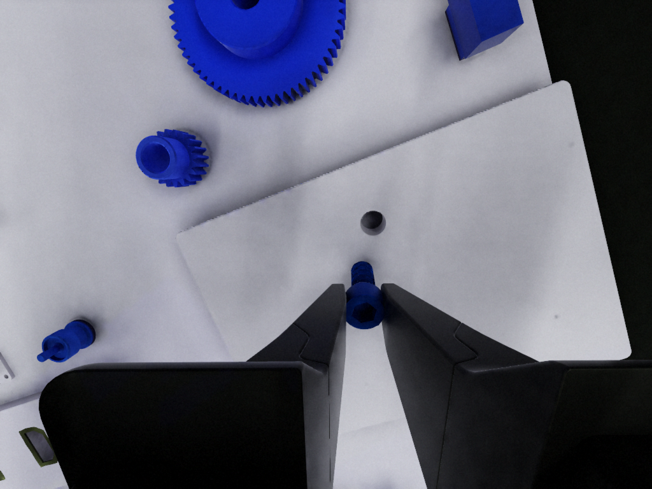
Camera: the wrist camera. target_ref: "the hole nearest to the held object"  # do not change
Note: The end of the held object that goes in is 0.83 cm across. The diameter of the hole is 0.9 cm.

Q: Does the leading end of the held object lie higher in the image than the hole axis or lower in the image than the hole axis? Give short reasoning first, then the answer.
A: Leading end at [361, 270], hole at [373, 223]
Gap along the axis ≈ 1.4 mm
Pushed straight in, it lands at [361, 269]
Its miss has a component of 46.2 px toward the bottom of the picture
Scale that way ≈ 2.57 px/mm
Offset = 46.2 / 2.57 = 18.0 mm
Answer: Lower

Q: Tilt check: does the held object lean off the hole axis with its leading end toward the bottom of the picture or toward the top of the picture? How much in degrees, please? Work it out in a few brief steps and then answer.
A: Leading end at [361, 270]
20 mm back along its center line: [363, 298]
If it were straight, that would be at [363, 288]
The difference has a component of 10.5 px toward the bottom of the picture
At about 2.91 px/mm, that's 10.5 / 2.91 = 3.6 mm
Its tail end leans asin(3.6 / 20) = 10° that way, so its leading end points toward the top of the picture
Answer: Up, 10°

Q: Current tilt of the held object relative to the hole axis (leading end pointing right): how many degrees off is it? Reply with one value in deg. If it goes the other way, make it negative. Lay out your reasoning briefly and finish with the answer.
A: Leading end at [361, 270]
20 mm back along its center line: [363, 298]
If it were straight, that would be at [363, 288]
The difference has a component of 1.0 px right
At about 3.1 px/mm, that's 1.0 / 3.1 = 0.3 mm
Its tail end leans asin(0.3 / 20) = 1° that way, so its leading end points left
Answer: -1
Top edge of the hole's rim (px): [373, 210]
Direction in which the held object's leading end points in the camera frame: [0.07, -0.39, 0.92]
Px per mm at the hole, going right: 2.7
